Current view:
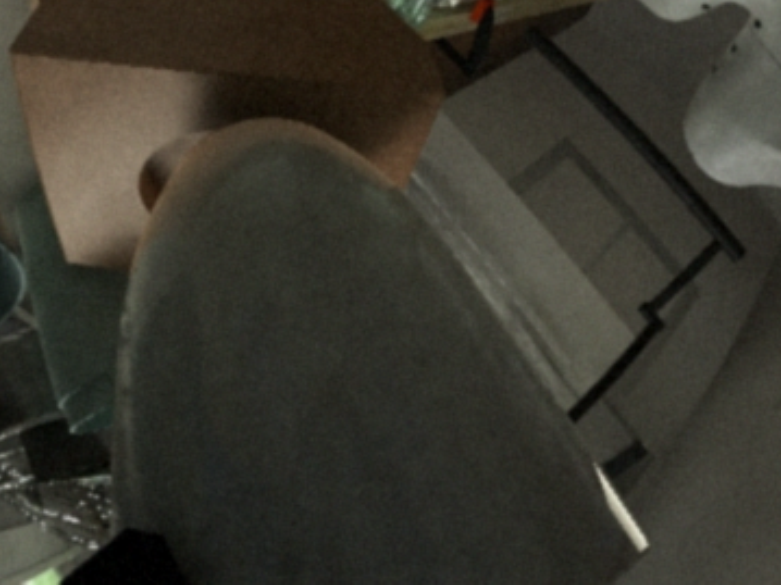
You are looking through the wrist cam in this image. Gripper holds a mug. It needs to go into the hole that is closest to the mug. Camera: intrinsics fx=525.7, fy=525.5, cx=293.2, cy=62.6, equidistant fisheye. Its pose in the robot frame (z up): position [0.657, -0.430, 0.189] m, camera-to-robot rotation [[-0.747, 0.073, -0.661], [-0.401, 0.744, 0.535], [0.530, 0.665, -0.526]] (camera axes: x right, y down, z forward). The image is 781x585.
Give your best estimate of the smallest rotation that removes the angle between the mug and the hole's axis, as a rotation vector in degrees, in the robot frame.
[-12, 4, 8]
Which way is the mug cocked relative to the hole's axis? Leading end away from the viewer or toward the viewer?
away
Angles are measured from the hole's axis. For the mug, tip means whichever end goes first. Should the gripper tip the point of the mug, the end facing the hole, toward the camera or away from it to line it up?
Toward the camera
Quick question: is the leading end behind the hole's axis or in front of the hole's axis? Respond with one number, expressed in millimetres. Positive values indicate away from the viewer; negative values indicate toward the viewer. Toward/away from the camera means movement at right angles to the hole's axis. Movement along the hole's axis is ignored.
-17.7
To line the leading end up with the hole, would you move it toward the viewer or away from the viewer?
away
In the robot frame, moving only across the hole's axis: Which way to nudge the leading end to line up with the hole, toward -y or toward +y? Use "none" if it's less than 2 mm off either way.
+y
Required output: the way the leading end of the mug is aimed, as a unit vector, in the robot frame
[-0.47, 0.24, -0.85]
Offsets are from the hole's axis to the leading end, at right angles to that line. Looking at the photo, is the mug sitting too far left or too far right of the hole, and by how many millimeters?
Too far right, 10.9 mm
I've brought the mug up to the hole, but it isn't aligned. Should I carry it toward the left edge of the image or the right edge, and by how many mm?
The left edge, 10.9 mm
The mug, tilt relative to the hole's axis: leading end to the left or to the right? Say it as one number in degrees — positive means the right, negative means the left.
-8.7
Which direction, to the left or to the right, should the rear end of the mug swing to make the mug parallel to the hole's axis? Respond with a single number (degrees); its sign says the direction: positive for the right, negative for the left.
-8.7
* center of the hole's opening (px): [230, 197]
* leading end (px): [261, 192]
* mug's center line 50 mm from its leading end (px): [289, 303]
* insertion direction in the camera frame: [-0.03, -0.60, 0.80]
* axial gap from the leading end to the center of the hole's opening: 11.4 mm
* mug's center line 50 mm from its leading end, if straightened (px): [260, 323]
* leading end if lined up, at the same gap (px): [229, 221]
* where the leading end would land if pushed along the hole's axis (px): [261, 168]
